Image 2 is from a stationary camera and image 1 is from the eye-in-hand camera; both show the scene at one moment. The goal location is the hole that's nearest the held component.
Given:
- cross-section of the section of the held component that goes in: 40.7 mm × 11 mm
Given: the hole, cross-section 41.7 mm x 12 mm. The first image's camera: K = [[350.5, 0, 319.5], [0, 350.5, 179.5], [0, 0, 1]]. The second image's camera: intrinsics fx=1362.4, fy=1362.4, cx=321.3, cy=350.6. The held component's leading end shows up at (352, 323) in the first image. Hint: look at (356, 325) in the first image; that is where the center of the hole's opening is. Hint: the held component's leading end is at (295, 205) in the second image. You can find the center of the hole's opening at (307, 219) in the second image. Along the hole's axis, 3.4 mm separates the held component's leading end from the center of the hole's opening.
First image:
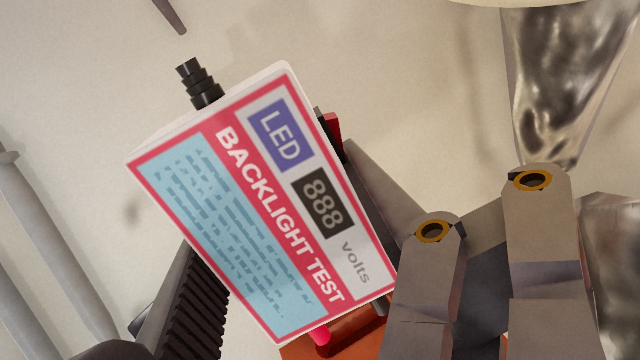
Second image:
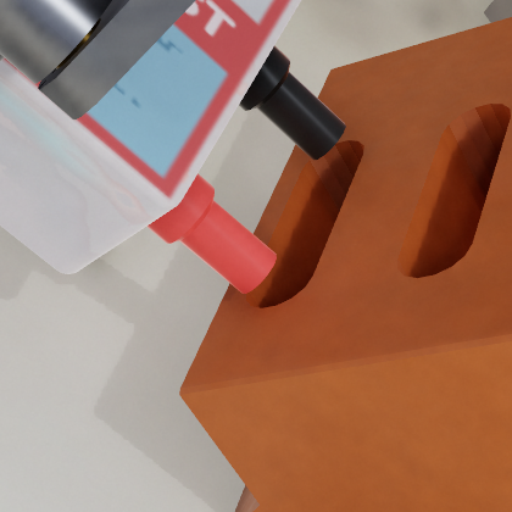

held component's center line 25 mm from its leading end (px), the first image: (327, 284)
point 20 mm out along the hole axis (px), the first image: (343, 308)
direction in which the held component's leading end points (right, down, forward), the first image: [0.46, 0.79, 0.39]
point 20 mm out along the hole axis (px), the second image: (248, 120)
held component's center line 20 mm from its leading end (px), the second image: (201, 122)
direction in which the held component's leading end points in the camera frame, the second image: [0.72, 0.60, 0.36]
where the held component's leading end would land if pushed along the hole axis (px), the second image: (304, 221)
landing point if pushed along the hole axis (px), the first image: (355, 325)
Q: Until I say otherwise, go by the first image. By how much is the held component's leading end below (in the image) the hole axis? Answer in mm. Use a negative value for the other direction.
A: -0.1
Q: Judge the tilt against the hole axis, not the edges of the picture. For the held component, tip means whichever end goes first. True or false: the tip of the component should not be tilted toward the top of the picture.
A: False
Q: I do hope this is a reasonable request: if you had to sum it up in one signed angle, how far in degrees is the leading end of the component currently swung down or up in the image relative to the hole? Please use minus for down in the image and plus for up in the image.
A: -18°
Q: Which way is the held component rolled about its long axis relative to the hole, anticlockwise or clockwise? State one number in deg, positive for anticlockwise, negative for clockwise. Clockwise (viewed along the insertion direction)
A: -9
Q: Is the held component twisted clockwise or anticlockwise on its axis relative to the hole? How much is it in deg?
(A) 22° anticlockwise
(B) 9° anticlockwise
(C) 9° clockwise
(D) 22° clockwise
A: C
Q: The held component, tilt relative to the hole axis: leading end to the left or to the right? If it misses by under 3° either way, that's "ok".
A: right
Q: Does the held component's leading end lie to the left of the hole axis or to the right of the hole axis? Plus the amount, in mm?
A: 0.5 mm left
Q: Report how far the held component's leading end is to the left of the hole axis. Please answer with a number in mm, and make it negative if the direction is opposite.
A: 0.5
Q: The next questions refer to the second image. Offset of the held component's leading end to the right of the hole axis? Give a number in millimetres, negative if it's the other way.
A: -0.5
